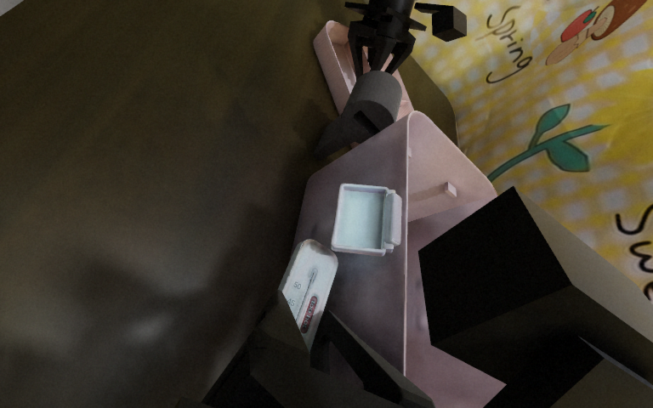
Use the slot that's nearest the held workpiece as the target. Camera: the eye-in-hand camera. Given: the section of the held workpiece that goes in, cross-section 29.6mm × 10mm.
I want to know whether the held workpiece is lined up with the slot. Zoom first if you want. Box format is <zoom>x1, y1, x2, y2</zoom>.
<zoom>190, 0, 560, 370</zoom>
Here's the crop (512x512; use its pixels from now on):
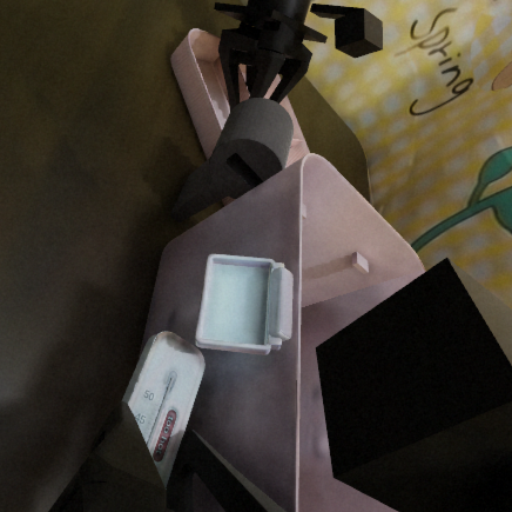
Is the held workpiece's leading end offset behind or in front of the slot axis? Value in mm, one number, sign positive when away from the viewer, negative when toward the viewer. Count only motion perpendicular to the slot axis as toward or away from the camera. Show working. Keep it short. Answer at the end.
Leading end at (180, 341), slot at (245, 172)
Gap along the axis ≈ 141.6 mm
Pushed straight in, it lands at (242, 164)
Its miss has a component of 6.2 px toward the viewer
Scale that way ≈ 1.24 px/mm
Offset = 6.2 / 1.24 = 5.0 mm
Final answer: -5.0
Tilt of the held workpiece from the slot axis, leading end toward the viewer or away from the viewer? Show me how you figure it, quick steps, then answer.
If it were straight, the held workpiece would be seen about 62° from end-on
It's seen about 65° from end-on
Its tail end leans 65 - 62 = 3° away from the viewer, so its leading end points toward the viewer
Final answer: toward
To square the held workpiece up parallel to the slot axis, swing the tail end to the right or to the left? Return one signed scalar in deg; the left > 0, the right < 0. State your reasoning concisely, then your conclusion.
Leading end at (180, 341)
30 mm back along its center line: (158, 401)
If it were straight, that would be at (160, 400)
The difference has a component of 1.3 px to the left
At about 2.33 px/mm, that's 1.3 / 2.33 = 0.6 mm
Its tail end leans asin(0.6 / 30) = 1° that way, so its leading end points to the right
Final answer: -1
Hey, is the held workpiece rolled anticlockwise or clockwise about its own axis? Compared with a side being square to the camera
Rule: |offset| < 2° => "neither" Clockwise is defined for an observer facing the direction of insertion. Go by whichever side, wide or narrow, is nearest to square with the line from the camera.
clockwise
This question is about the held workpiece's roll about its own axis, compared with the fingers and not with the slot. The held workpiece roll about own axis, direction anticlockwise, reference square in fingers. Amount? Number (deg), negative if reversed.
-6
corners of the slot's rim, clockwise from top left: (224, 160), (236, 152), (265, 183), (253, 191)
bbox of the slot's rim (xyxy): [224, 152, 265, 191]
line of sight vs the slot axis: 37°
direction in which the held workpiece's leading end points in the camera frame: [0.31, -0.78, 0.54]
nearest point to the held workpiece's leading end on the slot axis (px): (185, 348)
